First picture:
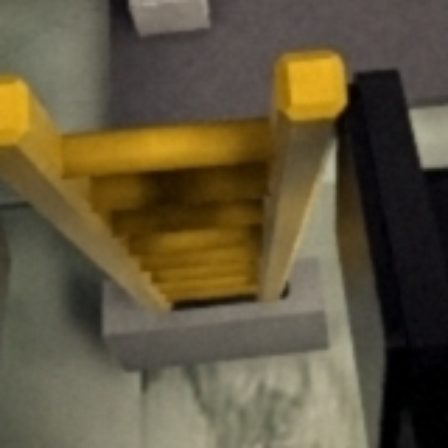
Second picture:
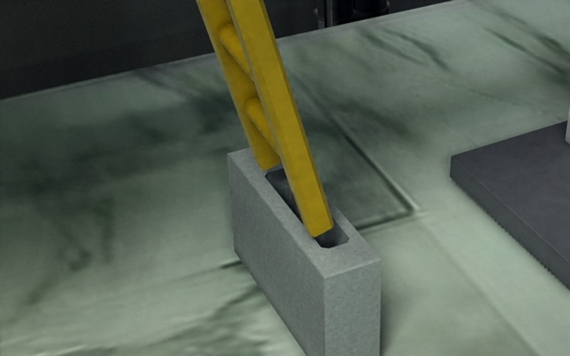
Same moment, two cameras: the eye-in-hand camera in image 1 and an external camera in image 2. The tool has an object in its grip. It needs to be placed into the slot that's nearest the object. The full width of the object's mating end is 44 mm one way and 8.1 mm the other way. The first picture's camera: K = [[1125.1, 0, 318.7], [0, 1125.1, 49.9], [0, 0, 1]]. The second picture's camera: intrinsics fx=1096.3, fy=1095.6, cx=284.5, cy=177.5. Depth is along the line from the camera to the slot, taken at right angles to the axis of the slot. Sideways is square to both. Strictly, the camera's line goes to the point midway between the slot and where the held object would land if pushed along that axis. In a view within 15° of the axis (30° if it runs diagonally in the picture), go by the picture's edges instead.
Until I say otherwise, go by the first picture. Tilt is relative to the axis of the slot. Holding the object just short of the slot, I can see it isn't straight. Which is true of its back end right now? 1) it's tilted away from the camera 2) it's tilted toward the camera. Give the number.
2

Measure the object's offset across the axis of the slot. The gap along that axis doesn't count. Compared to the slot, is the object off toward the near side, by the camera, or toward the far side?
Toward the near side, 2.3 mm.

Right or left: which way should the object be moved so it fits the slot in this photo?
right

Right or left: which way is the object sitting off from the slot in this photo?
left

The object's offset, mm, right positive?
-2.7 mm
